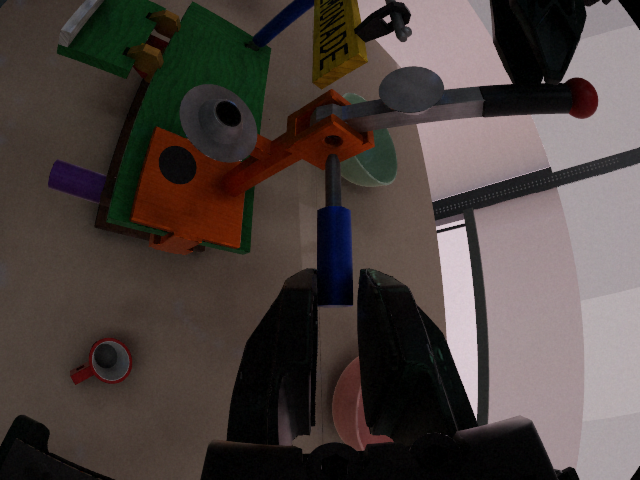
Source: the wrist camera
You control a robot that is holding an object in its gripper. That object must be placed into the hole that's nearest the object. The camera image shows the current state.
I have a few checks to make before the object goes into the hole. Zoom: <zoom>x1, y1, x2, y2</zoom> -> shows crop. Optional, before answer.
<zoom>270, 100, 400, 230</zoom>
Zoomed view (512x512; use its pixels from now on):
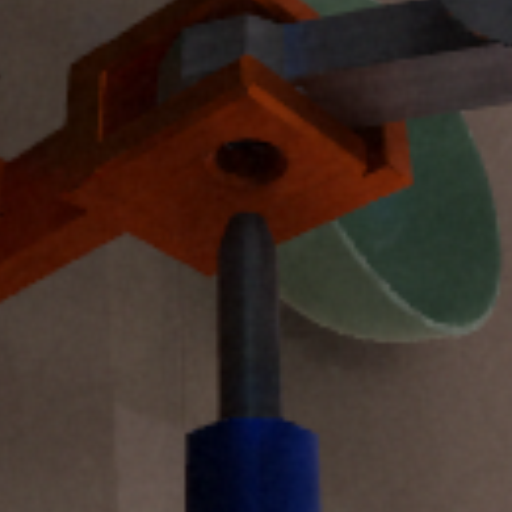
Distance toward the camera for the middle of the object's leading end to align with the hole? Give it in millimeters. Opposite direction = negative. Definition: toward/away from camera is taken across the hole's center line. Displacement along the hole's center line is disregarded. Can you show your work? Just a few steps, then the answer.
Leading end at (246,219), hole at (247,162)
Gap along the axis ≈ 3.7 mm
Pushed straight in, it lands at (246,189)
Its miss has a component of 26.2 px away from the camera
Scale that way ≈ 5.6 px/mm
Offset = 26.2 / 5.6 = 4.7 mm
Final answer: 4.7
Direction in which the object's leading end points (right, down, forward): [0.00, -0.96, 0.29]
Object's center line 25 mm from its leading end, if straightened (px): (250,448)
